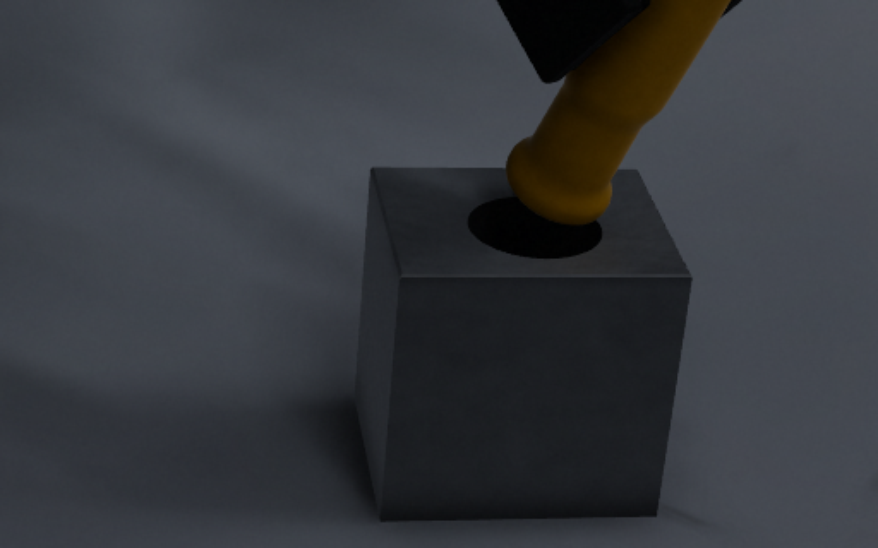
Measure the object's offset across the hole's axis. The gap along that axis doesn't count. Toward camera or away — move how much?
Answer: 6 mm toward the camera.
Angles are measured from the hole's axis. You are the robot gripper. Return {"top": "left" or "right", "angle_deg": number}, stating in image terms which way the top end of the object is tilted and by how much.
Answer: {"top": "right", "angle_deg": 19}
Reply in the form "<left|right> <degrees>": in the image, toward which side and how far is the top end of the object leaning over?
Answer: right 19
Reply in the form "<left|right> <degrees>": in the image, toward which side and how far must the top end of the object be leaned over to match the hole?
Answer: left 19
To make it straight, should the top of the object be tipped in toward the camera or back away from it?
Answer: It should be tipped 14 degrees back away from the camera.
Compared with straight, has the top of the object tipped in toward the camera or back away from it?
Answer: It has tipped 14 degrees in toward the camera.
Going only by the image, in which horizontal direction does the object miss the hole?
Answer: Rightward
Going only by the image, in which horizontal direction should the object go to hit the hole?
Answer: Leftward
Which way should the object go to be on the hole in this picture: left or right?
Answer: left
